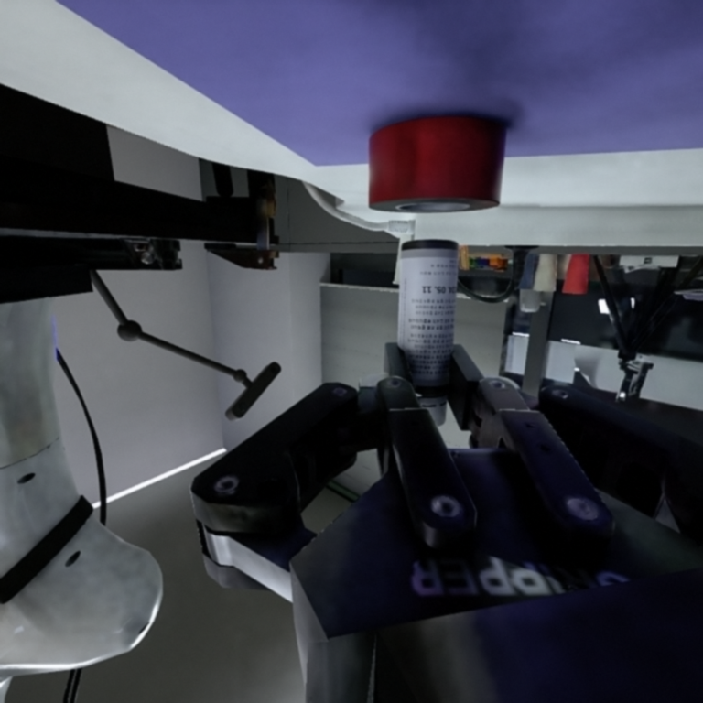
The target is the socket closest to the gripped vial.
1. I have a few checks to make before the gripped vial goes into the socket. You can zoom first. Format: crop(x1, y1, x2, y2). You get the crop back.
crop(250, 150, 550, 450)
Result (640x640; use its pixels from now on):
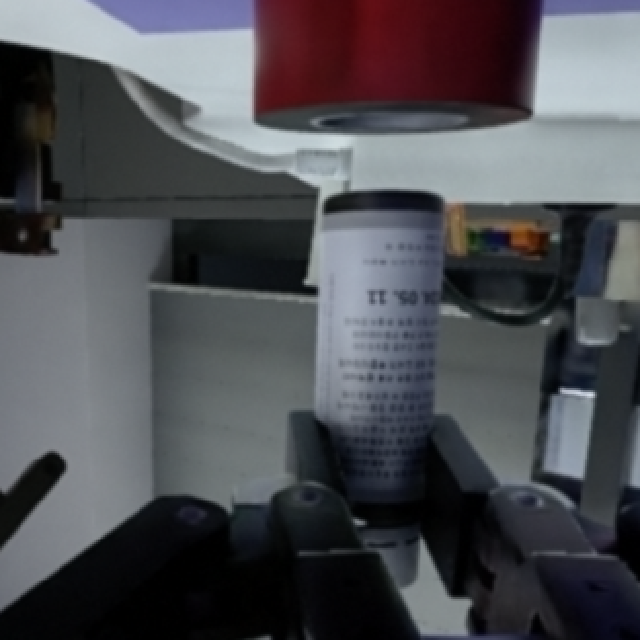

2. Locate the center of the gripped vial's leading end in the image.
(383, 195)

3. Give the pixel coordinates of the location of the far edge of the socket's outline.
(388, 129)

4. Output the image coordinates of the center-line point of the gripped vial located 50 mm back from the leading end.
(371, 446)

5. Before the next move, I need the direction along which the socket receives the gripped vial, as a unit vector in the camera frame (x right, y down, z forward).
[0.00, -0.96, -0.27]

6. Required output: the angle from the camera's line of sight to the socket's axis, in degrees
84°

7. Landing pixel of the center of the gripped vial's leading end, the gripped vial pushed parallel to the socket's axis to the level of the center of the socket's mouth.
(387, 122)

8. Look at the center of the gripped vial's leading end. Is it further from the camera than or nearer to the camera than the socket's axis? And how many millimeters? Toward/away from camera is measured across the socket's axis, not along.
Unclear from this view: probably between 8 mm nearer and 7 mm further. A closer look or another angle would help.

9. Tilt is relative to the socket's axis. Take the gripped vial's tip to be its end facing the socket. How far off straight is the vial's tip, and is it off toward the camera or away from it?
5°, away from the camera
